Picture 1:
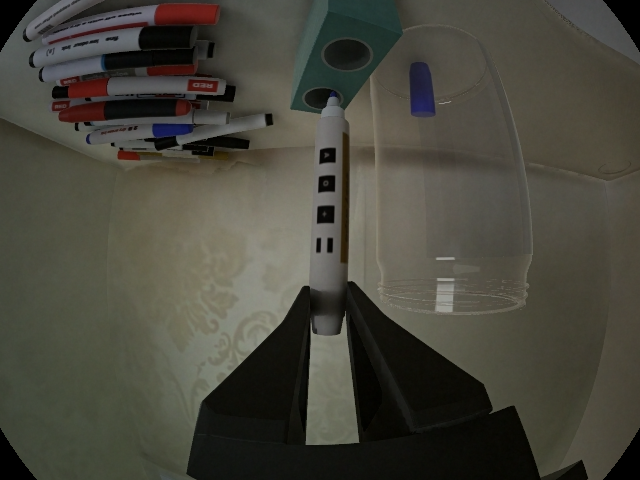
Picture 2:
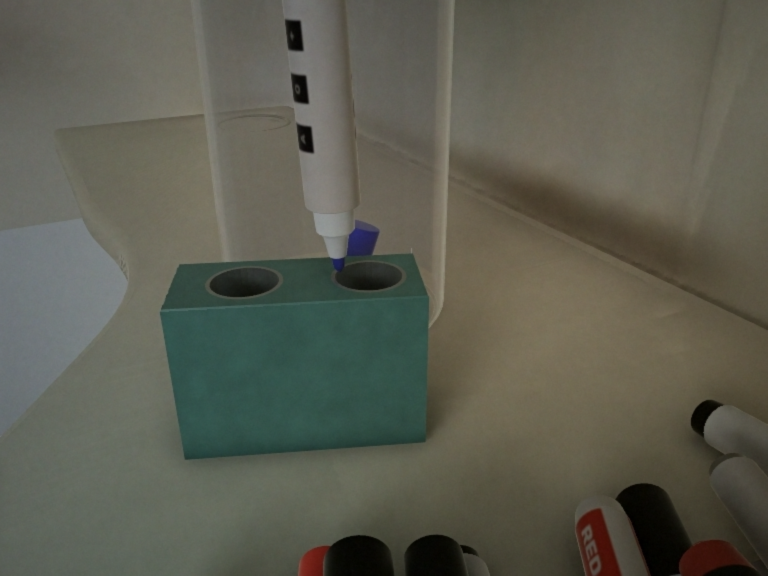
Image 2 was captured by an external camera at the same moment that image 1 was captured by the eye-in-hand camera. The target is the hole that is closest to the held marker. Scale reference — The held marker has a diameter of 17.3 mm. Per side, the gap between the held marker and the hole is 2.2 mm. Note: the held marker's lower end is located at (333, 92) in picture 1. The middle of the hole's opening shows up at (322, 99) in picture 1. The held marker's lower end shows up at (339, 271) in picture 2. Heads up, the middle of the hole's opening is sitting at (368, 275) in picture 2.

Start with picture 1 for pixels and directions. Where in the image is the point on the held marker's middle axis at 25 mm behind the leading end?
(332, 127)
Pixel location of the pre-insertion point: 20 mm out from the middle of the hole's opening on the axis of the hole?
(322, 127)
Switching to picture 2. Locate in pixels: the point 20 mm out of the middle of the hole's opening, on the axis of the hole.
(367, 216)
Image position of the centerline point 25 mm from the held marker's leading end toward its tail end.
(332, 198)
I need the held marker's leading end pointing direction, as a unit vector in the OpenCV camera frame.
[0.05, 0.88, 0.47]
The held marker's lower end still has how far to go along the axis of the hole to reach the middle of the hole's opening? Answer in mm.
0 mm
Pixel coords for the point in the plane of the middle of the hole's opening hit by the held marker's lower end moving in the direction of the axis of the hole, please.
(339, 272)
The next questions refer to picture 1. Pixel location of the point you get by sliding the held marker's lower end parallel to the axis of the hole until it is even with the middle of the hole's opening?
(333, 91)
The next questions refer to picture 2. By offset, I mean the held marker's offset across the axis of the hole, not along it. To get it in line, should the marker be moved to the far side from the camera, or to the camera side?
To the camera side, 3 mm.
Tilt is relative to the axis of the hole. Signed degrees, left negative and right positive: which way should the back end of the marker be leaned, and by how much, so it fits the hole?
+3°
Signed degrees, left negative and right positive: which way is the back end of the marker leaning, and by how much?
-3°
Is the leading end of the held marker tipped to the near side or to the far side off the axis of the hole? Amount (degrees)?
2 degrees to the far side
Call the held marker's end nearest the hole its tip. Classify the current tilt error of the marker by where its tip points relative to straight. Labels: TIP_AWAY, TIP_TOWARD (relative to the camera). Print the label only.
TIP_AWAY
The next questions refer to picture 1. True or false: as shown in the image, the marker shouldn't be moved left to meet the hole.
False
